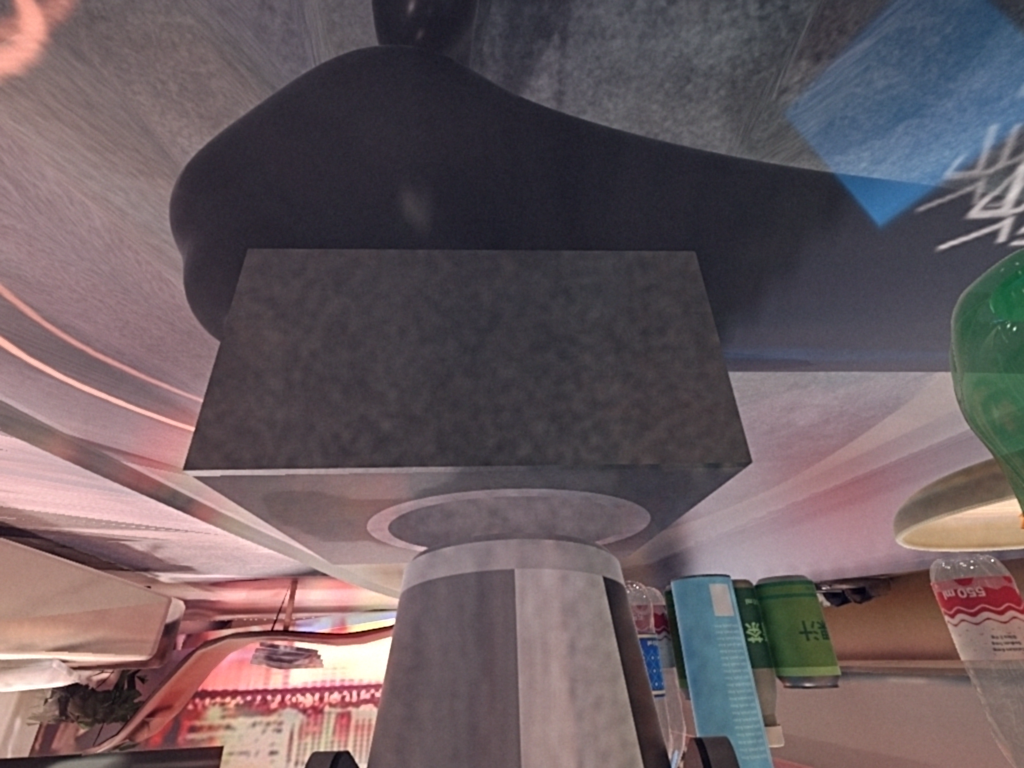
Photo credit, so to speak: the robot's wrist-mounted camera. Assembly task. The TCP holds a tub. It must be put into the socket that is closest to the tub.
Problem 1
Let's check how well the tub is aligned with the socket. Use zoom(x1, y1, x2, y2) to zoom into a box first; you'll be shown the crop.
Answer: zoom(230, 298, 700, 768)
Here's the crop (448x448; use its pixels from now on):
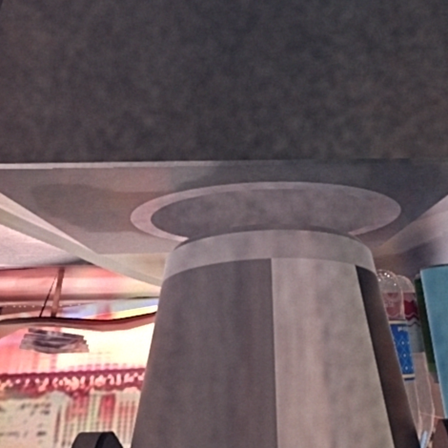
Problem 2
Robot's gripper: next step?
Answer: Swing the tub's back end 6° farther from the camera, pivoting on its leading end. Shift the tub 0.7 mm closer to the camera. Then guide it straight in.
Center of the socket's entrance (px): [266, 221]
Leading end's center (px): [268, 255]
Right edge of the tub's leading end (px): [366, 251]
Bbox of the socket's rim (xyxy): [151, 188, 381, 242]
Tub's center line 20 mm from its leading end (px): [271, 342]
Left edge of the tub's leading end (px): [170, 258]
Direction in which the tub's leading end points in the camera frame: [-0.03, -0.82, 0.57]
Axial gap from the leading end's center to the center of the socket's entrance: 8.4 mm
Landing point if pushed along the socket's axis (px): [267, 222]
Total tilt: 6°
